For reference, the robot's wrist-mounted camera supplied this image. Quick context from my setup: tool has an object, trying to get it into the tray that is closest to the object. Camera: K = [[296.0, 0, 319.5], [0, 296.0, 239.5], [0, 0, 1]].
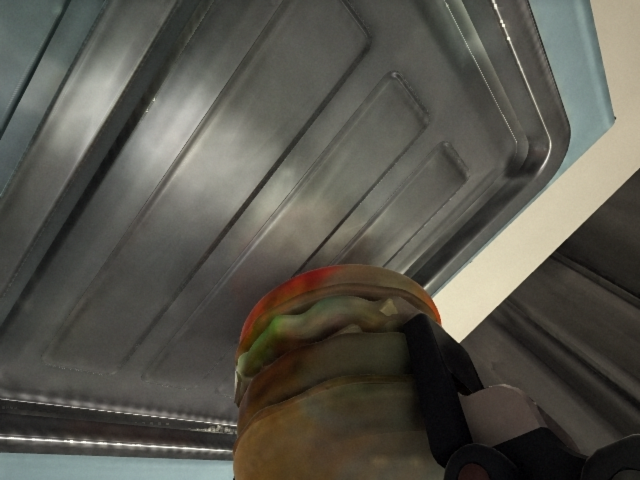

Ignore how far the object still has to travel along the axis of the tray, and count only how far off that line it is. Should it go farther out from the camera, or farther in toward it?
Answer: Farther in toward the camera, 32 mm.
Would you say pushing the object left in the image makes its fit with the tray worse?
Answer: No
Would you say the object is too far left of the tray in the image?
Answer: No
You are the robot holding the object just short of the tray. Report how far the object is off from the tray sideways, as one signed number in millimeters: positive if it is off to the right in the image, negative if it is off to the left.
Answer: +13 mm
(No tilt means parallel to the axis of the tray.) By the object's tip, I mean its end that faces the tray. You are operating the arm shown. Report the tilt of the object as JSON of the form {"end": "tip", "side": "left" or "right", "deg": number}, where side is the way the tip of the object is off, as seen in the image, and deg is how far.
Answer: {"end": "tip", "side": "right", "deg": 13}
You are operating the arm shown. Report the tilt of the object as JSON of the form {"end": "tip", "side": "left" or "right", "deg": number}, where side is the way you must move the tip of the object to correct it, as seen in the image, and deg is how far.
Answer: {"end": "tip", "side": "left", "deg": 13}
